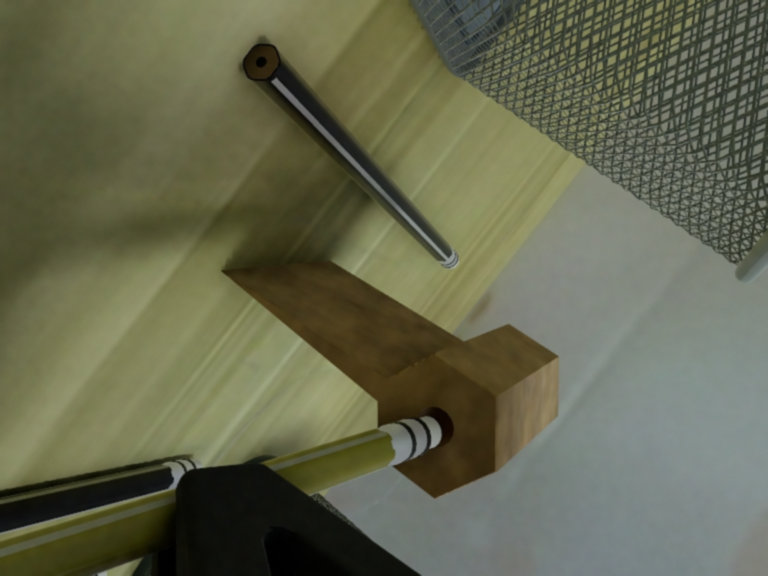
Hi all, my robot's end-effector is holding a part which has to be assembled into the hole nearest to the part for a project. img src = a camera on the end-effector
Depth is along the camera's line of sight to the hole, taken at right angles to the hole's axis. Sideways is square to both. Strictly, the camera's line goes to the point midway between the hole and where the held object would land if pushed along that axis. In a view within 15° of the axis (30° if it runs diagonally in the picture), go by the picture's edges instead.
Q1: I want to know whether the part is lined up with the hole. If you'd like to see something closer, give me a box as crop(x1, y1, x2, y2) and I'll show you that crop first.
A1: crop(330, 360, 490, 520)
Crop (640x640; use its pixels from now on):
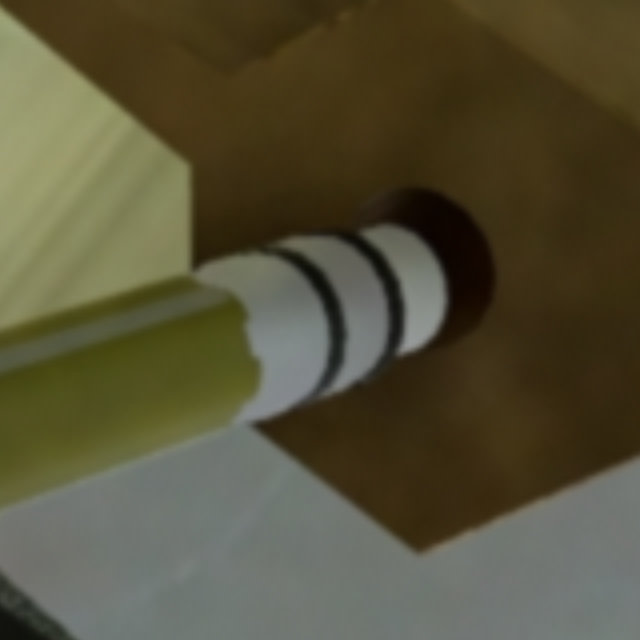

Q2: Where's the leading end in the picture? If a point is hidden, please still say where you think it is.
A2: (400, 285)

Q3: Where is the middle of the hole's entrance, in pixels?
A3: (417, 268)

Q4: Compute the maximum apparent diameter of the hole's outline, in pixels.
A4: 169

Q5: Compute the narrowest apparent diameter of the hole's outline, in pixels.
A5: 146

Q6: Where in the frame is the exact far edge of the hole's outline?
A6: (355, 306)

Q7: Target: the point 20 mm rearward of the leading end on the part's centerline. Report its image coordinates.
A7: (160, 365)

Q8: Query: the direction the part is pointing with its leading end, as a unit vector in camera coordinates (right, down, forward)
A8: [0.61, -0.05, 0.79]

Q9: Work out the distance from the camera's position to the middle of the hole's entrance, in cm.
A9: 16.8 cm

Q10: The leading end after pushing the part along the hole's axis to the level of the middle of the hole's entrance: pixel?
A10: (405, 282)

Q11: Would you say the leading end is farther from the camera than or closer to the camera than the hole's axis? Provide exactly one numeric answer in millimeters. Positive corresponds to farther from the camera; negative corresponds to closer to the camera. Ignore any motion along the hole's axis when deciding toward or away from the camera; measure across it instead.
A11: 1.1

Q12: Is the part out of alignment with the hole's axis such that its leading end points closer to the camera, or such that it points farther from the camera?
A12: closer

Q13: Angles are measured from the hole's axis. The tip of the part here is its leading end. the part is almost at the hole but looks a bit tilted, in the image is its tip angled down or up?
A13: its tip is angled down.

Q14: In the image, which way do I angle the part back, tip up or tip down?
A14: Tip up
